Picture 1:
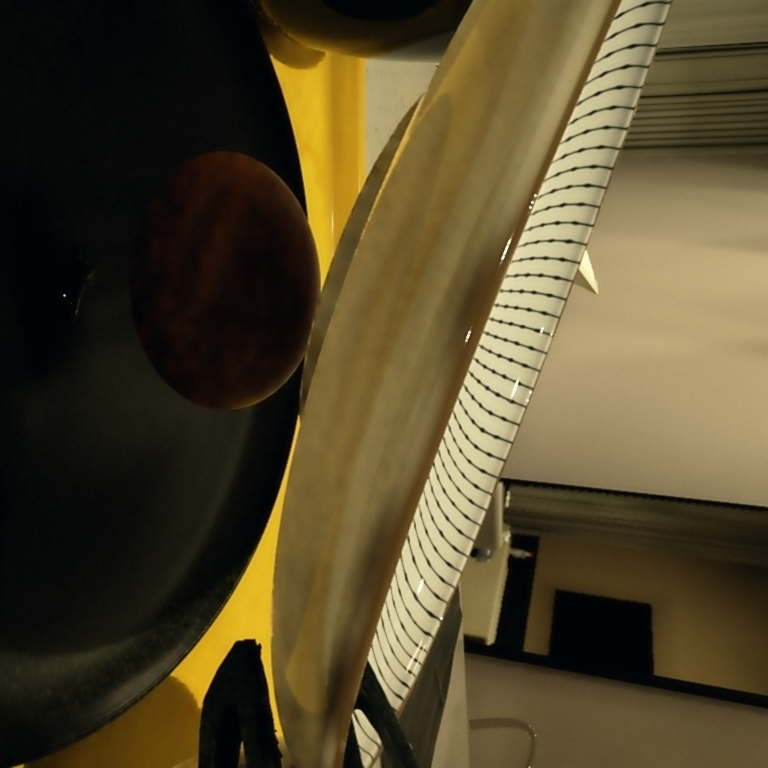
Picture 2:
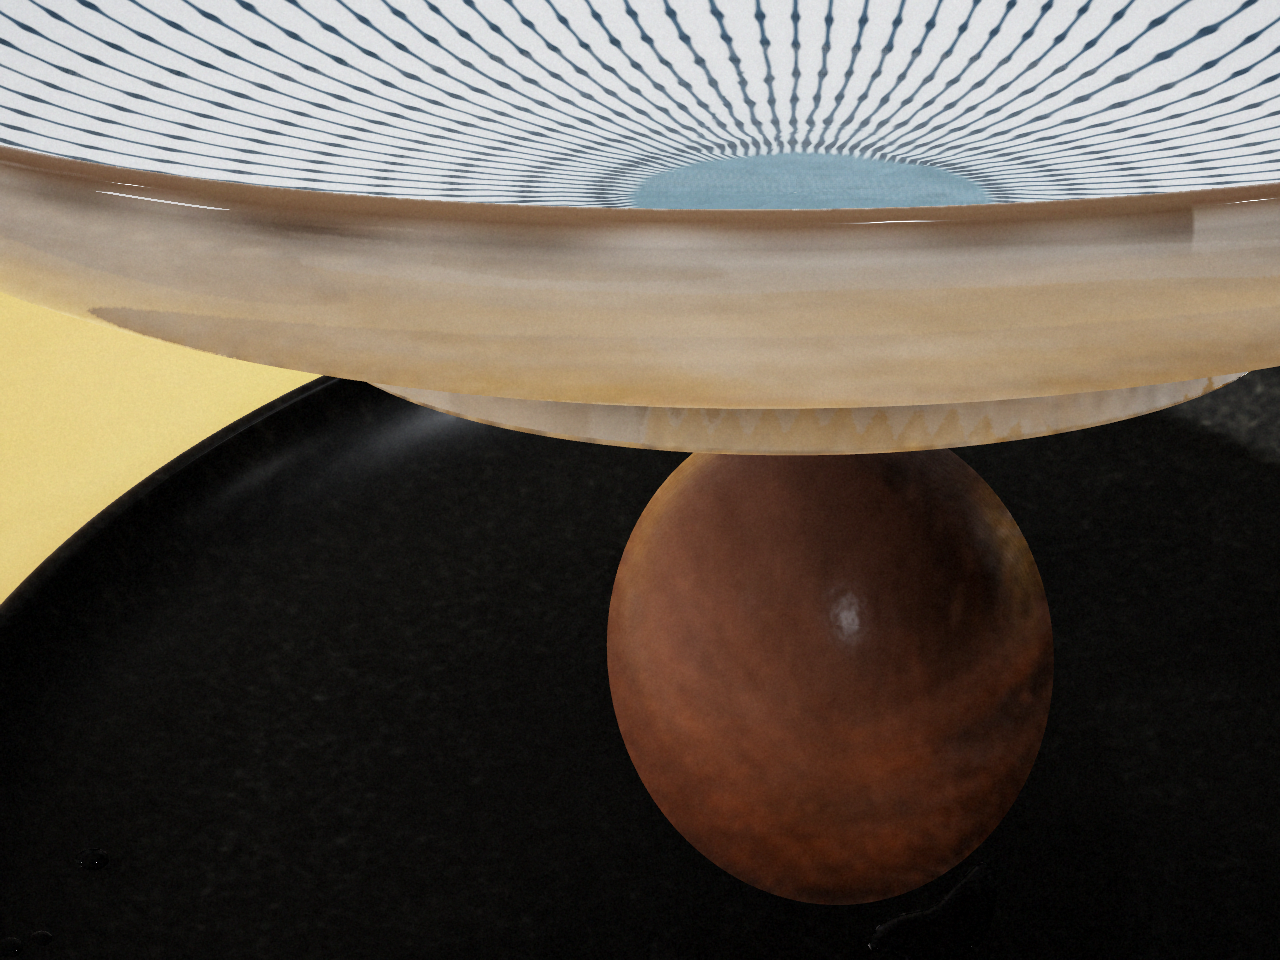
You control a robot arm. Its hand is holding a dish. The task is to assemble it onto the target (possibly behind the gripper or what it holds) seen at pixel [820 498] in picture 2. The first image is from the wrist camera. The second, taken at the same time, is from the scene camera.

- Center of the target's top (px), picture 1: (306, 277)
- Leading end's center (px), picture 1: (397, 285)
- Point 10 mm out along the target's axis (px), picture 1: (348, 278)
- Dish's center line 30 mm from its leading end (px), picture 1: (530, 330)
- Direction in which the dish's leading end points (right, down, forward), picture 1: [-0.91, -0.35, 0.24]
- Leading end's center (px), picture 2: (794, 301)
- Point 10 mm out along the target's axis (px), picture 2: (816, 408)
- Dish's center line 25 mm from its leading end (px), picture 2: (799, 22)
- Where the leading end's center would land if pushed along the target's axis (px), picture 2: (804, 489)
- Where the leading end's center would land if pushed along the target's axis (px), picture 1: (309, 282)
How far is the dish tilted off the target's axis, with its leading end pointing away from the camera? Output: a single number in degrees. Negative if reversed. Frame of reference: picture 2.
-16
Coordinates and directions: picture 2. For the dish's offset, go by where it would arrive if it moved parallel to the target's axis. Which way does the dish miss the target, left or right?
left
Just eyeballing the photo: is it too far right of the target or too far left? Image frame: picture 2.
It's too far left.
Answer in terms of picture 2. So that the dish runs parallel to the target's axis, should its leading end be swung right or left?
Right
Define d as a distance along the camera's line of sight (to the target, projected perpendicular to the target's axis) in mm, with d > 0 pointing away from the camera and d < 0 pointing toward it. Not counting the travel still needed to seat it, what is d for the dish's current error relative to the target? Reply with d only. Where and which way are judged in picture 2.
1.5
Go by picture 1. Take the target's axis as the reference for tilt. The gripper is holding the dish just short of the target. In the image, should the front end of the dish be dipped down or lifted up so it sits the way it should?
down
